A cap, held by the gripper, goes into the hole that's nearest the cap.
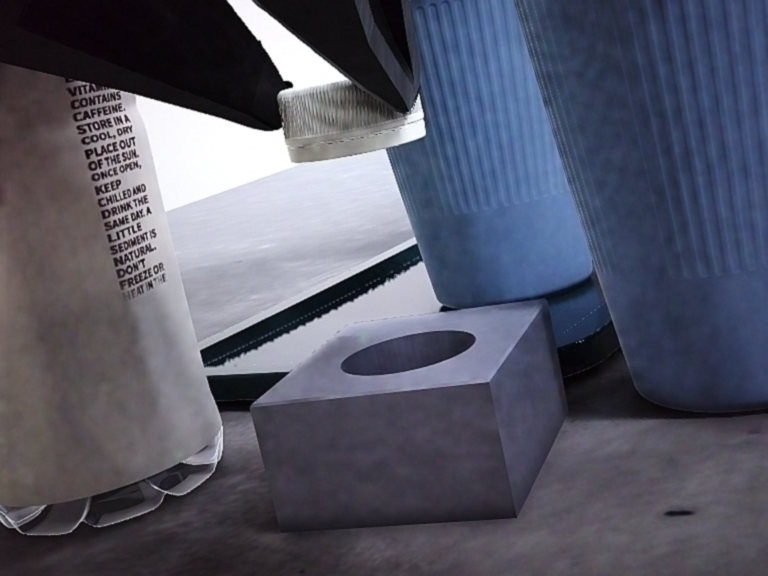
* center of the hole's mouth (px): [407, 352]
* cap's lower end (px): [358, 148]
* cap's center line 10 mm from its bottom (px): [349, 102]
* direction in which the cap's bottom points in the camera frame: [0.19, 0.96, 0.21]
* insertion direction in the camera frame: [0.21, 0.96, 0.20]
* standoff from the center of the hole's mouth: 48.0 mm
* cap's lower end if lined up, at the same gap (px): [362, 145]
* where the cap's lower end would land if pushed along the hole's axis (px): [404, 357]
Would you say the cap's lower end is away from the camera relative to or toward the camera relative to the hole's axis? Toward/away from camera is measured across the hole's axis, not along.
toward
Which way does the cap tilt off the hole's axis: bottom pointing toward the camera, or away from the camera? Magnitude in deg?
0.5° away
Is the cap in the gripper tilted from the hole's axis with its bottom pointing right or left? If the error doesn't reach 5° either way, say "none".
none
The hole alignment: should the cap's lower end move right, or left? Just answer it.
right
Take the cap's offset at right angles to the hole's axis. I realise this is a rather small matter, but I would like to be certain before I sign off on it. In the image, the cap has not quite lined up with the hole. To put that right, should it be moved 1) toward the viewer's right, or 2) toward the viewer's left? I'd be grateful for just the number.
1
